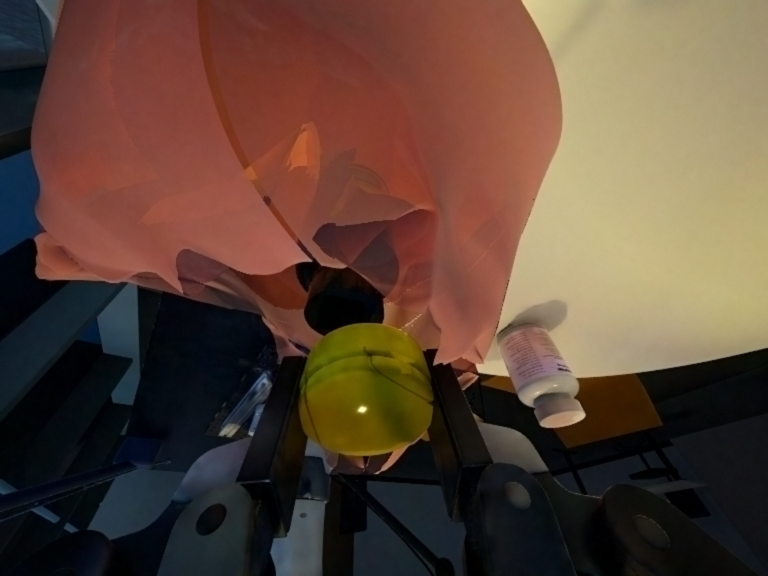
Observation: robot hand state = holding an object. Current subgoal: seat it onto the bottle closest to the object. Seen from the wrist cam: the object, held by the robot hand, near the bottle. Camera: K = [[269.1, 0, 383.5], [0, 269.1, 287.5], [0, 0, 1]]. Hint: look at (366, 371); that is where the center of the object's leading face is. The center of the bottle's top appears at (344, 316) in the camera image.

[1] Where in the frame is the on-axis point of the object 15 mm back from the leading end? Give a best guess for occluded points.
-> (367, 411)
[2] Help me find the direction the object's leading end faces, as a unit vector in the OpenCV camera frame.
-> [-0.06, -0.49, 0.87]
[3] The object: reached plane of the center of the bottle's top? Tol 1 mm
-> No
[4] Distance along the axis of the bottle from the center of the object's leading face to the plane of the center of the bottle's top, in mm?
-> 26.5 mm
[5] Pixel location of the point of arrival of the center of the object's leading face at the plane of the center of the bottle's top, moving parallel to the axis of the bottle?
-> (366, 311)
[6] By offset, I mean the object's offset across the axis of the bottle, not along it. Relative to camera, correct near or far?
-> Far
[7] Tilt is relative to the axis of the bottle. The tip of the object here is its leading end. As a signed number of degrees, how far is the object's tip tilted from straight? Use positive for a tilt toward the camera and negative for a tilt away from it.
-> -15°
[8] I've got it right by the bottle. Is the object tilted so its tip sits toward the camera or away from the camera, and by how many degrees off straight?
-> Tip away from the camera, 15°
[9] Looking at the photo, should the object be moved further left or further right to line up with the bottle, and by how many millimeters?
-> Further left, 8.9 mm
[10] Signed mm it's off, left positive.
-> -8.9 mm
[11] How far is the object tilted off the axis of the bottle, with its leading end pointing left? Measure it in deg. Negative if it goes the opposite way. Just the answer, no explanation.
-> 0
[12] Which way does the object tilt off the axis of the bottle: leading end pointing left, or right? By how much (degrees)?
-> 0°
